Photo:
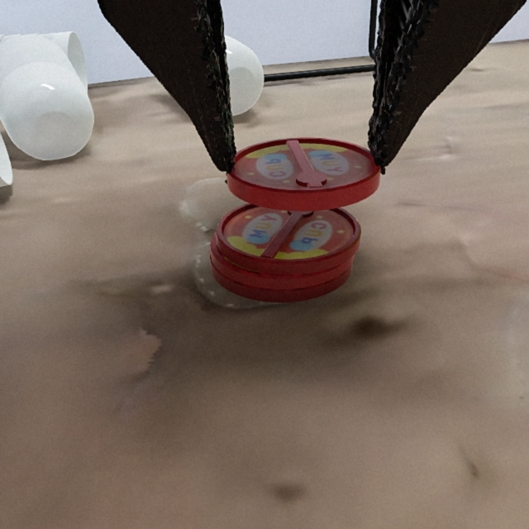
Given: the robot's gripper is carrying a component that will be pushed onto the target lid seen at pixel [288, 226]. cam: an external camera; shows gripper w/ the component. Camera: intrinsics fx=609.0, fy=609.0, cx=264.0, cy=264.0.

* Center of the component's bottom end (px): (302, 179)
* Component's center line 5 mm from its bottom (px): (302, 165)
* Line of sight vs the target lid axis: 63°
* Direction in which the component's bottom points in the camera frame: [0.03, 0.87, 0.50]
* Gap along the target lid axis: 17.2 mm
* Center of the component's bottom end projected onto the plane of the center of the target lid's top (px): (302, 226)
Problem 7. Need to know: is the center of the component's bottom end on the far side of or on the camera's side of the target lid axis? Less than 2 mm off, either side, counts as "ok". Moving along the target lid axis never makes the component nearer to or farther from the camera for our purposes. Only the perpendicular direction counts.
ok
